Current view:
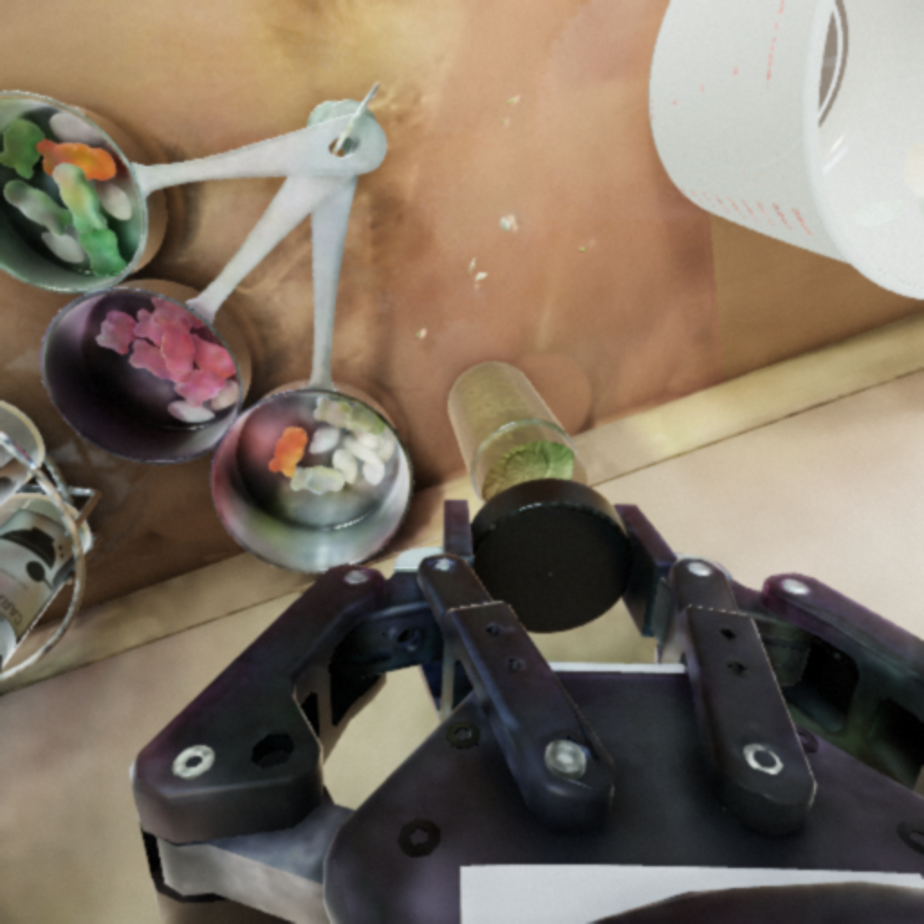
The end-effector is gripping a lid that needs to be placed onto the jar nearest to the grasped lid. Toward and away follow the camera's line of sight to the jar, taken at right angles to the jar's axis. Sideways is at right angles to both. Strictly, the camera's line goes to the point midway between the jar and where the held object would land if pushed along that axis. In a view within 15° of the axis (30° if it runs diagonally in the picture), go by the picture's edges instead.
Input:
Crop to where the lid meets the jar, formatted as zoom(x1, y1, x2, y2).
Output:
zoom(340, 350, 750, 760)
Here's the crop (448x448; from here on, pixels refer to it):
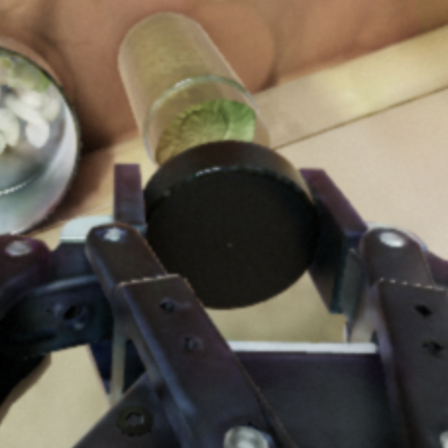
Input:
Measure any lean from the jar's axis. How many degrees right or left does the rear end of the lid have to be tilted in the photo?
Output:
7° right.
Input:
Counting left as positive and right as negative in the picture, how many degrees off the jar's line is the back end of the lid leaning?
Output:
7°
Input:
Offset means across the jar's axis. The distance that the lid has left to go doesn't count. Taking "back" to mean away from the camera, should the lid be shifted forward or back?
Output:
back
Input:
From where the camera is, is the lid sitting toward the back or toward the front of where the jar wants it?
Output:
front
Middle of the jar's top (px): (203, 134)
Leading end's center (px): (222, 213)
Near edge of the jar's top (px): (183, 92)
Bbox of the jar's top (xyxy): [152, 86, 254, 178]
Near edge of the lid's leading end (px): (189, 147)
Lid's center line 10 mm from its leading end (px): (228, 238)
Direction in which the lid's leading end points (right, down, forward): [-0.02, -0.48, 0.88]
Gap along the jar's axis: 59 mm
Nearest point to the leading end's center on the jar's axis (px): (256, 238)
